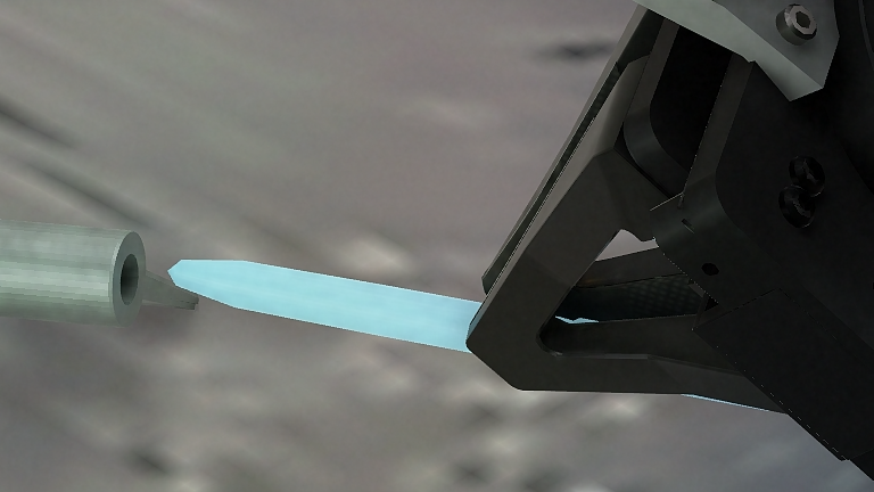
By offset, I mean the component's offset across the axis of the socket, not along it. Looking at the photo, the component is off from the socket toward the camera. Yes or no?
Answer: No

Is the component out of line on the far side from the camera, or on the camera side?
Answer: On the far side from the camera, 3.9 mm.

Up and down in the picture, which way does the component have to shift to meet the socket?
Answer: Down

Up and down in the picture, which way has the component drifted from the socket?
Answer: Up

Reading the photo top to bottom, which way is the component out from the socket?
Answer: Toward the top

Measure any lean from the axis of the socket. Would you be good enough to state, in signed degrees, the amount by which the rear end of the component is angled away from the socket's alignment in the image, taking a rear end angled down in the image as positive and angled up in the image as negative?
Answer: +5°

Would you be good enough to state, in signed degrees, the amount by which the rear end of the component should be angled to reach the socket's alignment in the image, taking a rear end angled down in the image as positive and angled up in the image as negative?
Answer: -5°

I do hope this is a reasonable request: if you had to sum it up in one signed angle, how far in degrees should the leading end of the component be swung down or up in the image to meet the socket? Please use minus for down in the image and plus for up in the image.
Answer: -5°
